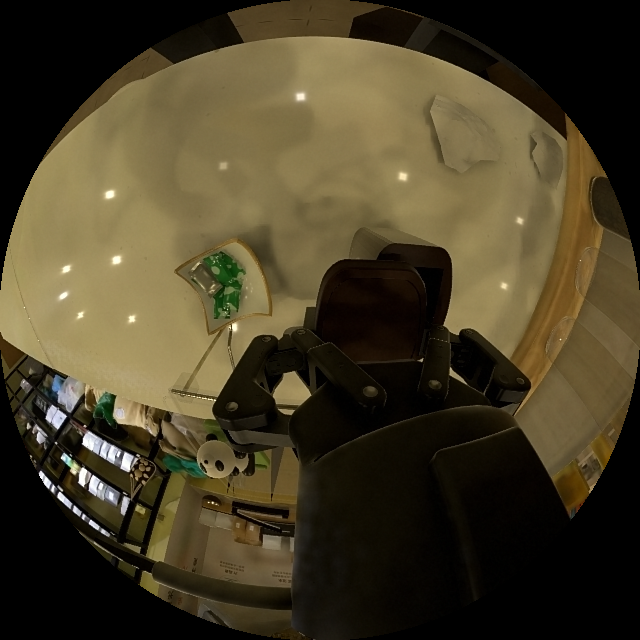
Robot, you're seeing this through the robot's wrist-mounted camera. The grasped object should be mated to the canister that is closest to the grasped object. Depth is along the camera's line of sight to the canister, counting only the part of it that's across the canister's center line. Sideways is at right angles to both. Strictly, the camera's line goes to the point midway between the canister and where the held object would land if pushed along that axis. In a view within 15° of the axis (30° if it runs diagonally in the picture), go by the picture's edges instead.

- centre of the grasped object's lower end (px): x=368, y=333
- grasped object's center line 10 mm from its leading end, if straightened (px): x=370, y=341
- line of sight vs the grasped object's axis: 35 degrees
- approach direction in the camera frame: [0.00, -0.49, 0.87]
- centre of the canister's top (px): x=409, y=310
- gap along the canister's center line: 8.9 mm
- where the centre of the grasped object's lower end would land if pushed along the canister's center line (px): x=365, y=326
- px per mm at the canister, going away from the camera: 1.2
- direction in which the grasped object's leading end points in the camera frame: [0.01, -0.49, 0.87]
